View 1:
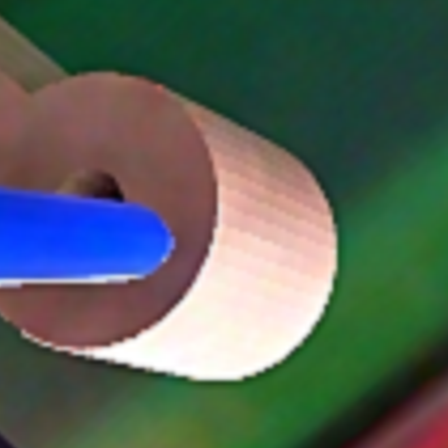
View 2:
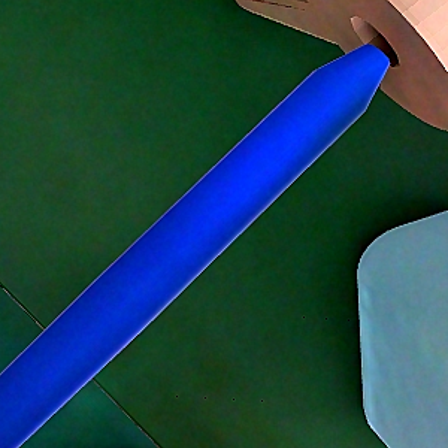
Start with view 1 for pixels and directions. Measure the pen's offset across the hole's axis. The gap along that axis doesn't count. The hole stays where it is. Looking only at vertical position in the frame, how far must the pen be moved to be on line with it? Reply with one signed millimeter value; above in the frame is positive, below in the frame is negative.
+1 mm

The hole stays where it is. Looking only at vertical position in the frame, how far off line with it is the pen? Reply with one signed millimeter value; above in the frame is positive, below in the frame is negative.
-1 mm

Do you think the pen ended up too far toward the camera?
Yes

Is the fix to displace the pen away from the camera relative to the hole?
Yes

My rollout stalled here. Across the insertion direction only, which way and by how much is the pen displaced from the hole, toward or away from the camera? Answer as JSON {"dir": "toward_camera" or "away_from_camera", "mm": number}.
{"dir": "toward_camera", "mm": 9}

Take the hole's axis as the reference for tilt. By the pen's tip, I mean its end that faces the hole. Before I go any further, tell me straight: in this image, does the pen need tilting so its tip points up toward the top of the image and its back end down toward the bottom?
No
